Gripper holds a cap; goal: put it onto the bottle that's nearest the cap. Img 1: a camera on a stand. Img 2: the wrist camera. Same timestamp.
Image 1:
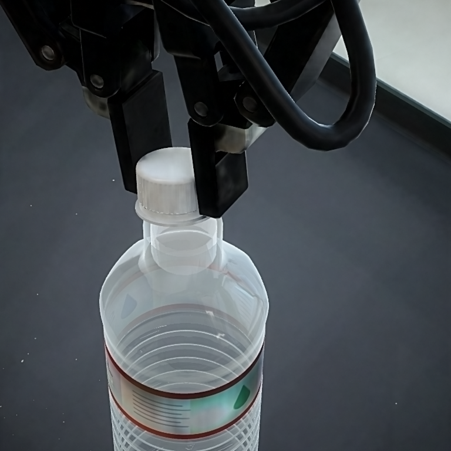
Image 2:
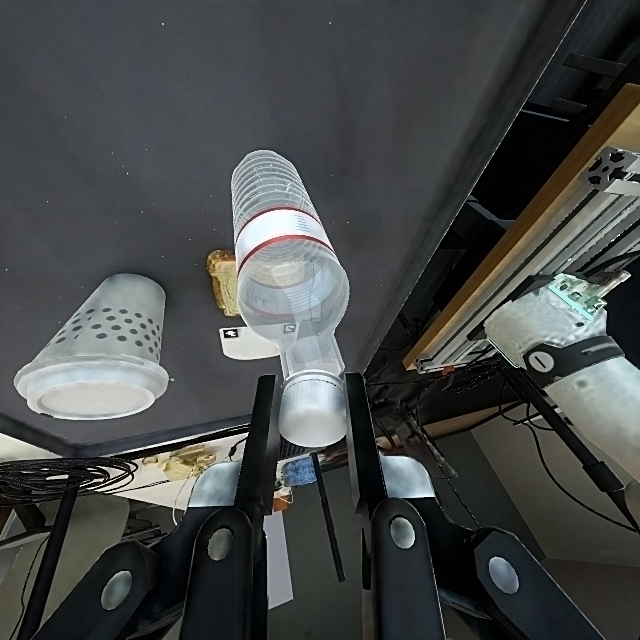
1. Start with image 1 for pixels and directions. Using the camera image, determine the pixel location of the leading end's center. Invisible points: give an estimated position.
(177, 207)
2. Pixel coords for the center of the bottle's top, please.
(183, 224)
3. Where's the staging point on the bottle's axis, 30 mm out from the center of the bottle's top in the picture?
(184, 164)
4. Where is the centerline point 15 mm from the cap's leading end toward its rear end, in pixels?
(175, 167)
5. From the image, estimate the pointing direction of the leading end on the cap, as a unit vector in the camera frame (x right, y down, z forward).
[0.03, 0.87, 0.49]
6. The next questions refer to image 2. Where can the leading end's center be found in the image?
(313, 392)
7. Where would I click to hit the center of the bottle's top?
(316, 376)
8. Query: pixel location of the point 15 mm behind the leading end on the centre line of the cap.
(313, 426)
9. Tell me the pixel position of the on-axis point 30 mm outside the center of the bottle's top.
(337, 452)
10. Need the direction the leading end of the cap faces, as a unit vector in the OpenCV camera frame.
[-0.01, -0.57, 0.82]
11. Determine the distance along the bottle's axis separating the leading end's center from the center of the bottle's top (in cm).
0.65 cm
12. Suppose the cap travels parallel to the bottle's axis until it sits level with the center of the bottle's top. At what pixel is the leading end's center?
(310, 377)
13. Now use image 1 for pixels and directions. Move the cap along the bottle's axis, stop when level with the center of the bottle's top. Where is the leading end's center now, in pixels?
(177, 220)
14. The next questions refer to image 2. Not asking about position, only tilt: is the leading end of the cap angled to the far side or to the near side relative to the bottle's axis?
far side
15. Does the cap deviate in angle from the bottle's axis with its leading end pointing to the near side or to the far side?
far side
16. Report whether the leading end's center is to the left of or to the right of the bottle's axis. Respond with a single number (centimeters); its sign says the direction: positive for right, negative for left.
-0.28
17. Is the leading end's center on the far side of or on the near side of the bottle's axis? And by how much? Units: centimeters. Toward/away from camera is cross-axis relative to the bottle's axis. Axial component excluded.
near side, 0.05 cm
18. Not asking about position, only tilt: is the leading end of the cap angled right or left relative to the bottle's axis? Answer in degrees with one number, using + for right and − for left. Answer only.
12
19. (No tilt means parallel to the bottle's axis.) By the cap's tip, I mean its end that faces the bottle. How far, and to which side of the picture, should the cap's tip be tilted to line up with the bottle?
12° to the left
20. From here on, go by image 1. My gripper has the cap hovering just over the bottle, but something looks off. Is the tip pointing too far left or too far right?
Too far right.
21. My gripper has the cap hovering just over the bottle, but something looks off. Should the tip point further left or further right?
Further left.
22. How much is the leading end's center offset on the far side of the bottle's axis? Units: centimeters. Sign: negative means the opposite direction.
0.17
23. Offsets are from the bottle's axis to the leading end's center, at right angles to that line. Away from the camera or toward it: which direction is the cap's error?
Away from the camera.
